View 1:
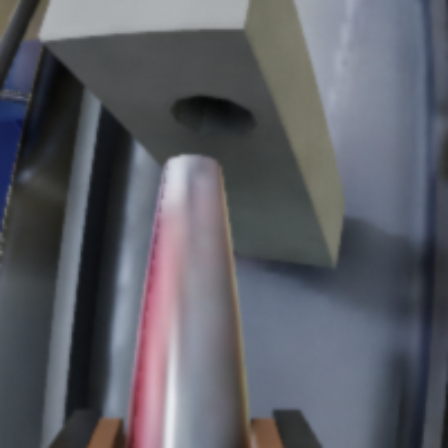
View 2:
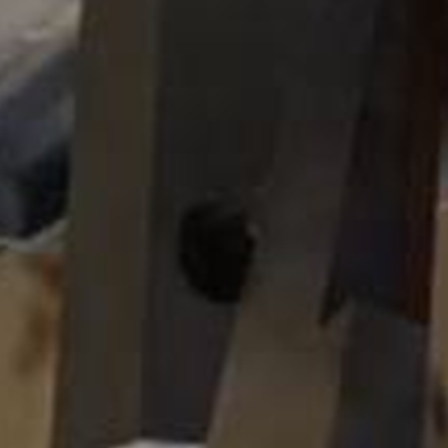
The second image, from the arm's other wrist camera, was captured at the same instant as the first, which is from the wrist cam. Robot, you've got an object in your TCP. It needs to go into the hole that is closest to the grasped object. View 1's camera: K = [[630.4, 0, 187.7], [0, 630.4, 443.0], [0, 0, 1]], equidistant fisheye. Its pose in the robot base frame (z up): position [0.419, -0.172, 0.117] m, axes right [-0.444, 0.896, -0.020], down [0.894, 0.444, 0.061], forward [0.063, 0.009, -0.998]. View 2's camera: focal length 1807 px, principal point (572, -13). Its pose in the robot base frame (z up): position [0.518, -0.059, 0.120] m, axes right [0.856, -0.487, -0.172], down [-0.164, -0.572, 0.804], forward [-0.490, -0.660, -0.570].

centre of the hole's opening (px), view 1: (213, 117)
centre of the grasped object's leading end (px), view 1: (192, 166)
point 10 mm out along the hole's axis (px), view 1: (200, 182)
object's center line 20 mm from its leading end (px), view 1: (190, 305)
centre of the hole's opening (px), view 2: (223, 249)
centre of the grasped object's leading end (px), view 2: (278, 219)
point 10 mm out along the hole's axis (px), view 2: (276, 228)
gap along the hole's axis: 6.9 mm
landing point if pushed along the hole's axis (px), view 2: (242, 233)
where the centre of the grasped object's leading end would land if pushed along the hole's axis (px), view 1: (201, 123)
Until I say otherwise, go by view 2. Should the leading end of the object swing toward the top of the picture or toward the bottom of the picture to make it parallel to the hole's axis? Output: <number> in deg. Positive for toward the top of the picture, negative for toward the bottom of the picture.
5
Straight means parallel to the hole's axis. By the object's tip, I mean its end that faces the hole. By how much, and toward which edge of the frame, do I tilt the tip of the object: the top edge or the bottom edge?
5° toward the top edge
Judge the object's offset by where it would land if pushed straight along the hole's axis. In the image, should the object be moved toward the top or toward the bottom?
Bottom
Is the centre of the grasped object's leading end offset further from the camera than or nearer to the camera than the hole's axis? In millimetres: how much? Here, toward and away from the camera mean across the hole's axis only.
further, 3.1 mm
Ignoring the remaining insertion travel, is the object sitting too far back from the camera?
Yes.
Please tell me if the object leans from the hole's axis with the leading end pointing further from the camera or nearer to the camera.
further
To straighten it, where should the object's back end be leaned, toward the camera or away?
It should be leaned away from the camera.
